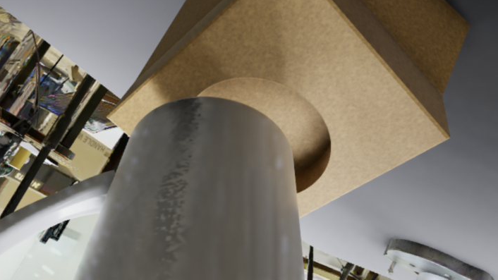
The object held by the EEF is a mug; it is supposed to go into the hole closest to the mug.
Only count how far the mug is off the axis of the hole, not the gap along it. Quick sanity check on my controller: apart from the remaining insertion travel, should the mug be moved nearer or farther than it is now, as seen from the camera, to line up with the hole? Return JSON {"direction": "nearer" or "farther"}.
{"direction": "farther"}
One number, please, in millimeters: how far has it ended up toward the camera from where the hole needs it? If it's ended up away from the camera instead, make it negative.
+6.6 mm
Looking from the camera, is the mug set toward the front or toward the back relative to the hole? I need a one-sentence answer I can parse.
It is set toward the front.
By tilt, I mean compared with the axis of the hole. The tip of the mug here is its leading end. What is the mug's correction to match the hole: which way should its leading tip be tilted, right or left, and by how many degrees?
Right, 12 degrees
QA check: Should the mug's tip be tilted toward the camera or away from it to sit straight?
The tip should be tilted 5° away from the camera.
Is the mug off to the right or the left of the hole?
It's off to the left.
